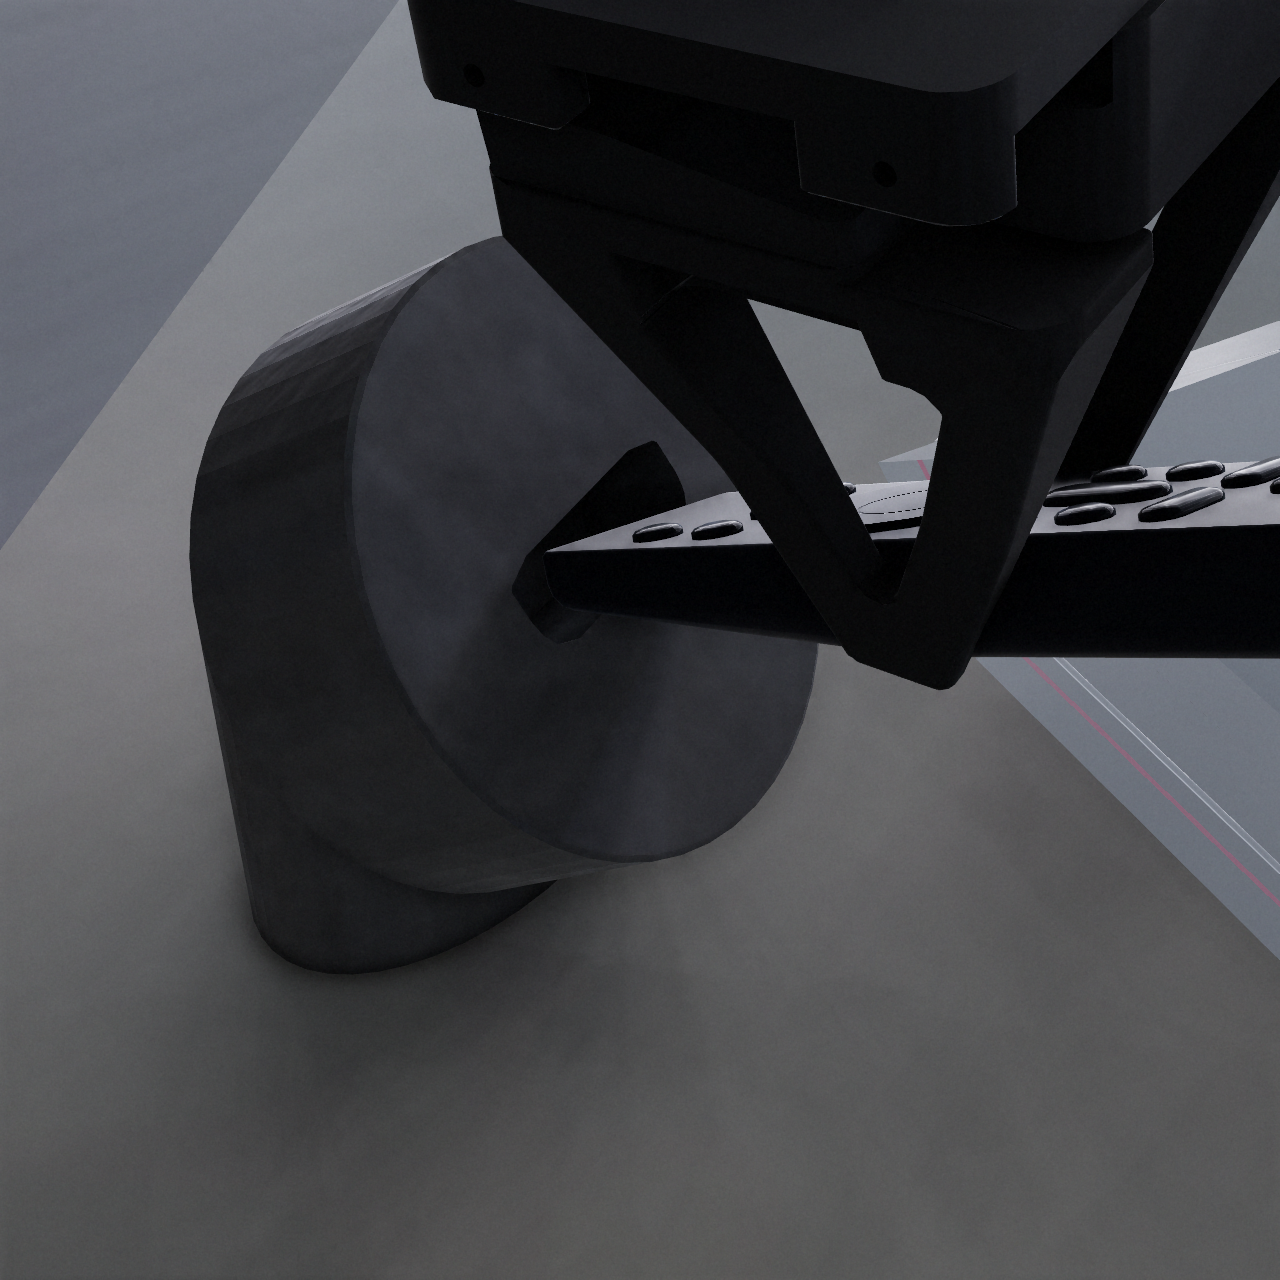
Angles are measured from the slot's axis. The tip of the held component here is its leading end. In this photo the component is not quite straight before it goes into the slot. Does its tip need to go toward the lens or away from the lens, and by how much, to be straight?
Toward the lens, 2.9°

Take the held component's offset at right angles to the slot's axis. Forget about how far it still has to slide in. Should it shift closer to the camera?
Yes

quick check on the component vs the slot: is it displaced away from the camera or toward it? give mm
away from the camera, 1.2 mm

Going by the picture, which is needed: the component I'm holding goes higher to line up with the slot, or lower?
higher

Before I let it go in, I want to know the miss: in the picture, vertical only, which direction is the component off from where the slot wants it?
Down

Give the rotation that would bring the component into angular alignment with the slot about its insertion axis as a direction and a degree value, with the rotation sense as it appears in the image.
anticlockwise 20.7 deg

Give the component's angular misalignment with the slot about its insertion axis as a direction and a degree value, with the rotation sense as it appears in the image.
clockwise 20.7 deg

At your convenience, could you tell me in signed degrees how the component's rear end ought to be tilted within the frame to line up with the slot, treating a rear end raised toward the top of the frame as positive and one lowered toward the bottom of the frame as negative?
+11.4°
